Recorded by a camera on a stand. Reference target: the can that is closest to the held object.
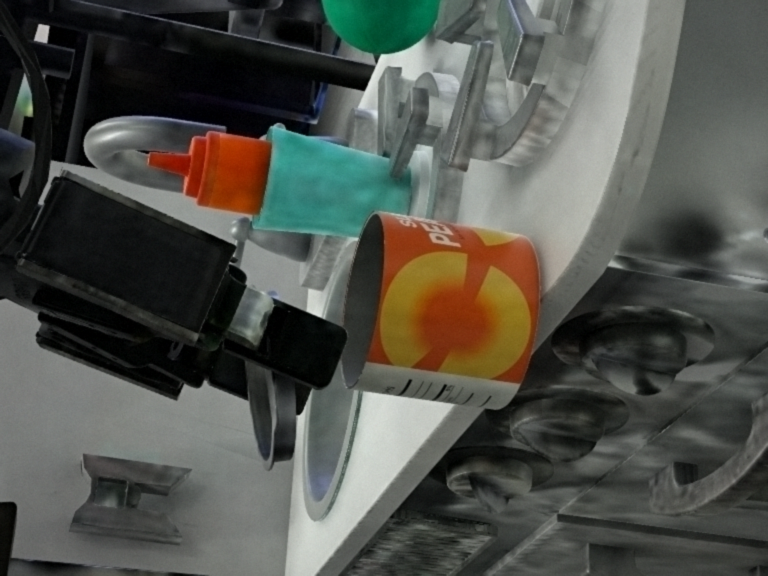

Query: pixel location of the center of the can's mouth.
(362, 299)
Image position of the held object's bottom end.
(280, 375)
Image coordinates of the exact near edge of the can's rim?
(380, 299)
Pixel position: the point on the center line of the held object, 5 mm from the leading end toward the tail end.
(266, 376)
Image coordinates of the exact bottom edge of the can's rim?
(349, 386)
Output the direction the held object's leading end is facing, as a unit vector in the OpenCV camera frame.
[0.97, -0.08, 0.23]
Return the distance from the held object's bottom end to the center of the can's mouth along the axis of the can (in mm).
24.0 mm
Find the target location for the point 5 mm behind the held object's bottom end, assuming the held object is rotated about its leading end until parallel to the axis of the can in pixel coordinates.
(266, 373)
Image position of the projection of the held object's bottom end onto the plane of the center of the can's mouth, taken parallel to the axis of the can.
(346, 384)
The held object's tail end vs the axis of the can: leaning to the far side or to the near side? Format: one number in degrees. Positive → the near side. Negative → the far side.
1
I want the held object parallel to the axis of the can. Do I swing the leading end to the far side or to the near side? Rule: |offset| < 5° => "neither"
neither
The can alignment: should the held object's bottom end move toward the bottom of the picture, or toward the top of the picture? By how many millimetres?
up, 30.7 mm
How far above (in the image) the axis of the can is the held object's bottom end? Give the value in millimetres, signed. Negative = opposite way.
-30.7
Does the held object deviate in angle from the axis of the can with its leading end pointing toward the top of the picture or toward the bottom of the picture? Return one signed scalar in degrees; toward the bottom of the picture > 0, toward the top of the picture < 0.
-14
